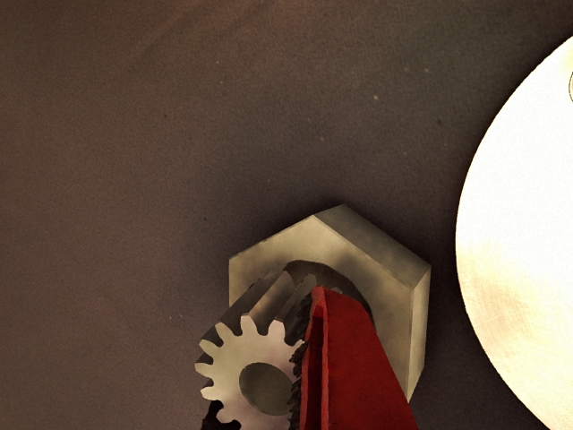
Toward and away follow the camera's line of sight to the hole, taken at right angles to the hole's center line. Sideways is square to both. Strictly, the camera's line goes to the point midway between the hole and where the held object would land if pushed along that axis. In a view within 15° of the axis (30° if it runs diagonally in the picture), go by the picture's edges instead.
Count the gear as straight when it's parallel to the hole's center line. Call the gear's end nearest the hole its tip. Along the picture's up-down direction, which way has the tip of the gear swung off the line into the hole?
Upward
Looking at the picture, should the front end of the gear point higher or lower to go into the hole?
lower
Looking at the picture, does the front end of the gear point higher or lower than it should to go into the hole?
higher
